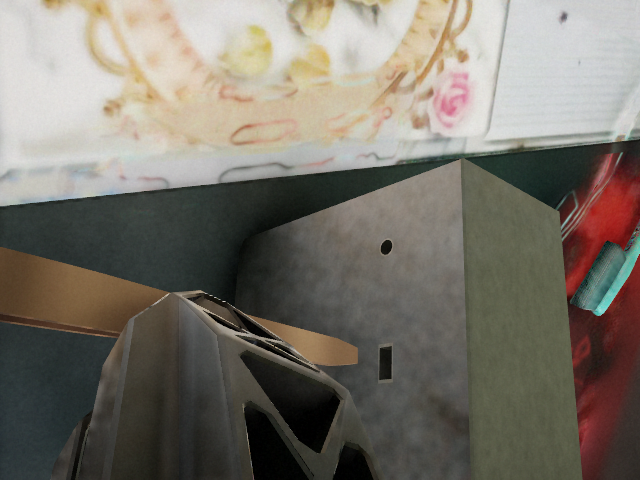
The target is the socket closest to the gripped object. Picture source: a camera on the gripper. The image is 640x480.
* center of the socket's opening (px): (385, 363)
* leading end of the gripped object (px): (353, 356)
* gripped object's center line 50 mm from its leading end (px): (127, 311)
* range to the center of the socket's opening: 14.8 cm
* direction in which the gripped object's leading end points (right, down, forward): [0.75, 0.25, 0.62]
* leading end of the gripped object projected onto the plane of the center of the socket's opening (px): (395, 364)
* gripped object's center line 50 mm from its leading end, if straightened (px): (130, 310)
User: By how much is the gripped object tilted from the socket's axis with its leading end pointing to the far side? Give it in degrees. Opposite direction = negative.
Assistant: -1
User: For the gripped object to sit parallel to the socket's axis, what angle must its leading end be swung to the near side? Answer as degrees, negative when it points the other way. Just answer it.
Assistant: -1
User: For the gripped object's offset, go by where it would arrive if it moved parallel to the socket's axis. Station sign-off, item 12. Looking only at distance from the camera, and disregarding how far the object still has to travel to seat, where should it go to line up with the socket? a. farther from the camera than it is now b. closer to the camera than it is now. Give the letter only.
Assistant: a
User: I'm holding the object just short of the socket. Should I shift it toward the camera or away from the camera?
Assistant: I should shift it away from the camera.
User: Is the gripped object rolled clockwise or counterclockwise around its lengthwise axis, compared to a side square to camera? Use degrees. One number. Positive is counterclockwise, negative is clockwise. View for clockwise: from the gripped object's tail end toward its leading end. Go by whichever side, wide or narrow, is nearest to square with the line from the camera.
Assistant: 15
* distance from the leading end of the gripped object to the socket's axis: 3 mm
